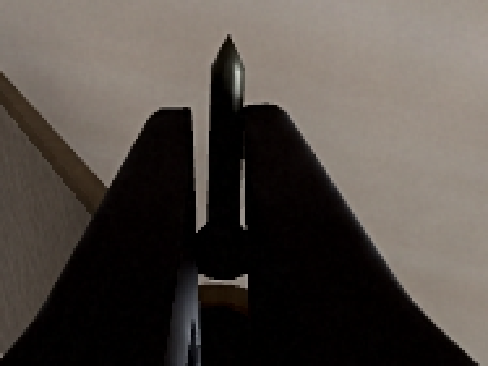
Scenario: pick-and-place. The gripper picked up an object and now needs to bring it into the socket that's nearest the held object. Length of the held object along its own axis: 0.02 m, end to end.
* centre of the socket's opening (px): (216, 333)
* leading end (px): (222, 257)
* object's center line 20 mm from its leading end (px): (228, 33)
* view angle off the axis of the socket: 51°
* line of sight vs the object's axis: 55°
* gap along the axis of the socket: 5.8 mm
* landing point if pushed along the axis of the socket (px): (220, 317)
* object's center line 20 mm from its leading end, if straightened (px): (226, 36)

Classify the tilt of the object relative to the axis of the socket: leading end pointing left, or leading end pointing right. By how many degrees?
0°

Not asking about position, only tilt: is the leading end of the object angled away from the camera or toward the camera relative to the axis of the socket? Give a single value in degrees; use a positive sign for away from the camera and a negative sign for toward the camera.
-1

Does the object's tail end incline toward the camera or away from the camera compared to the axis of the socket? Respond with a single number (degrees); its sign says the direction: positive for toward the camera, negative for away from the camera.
-1

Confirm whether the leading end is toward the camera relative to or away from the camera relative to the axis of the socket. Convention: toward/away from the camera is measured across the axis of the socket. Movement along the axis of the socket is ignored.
away
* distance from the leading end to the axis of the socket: 2.0 mm
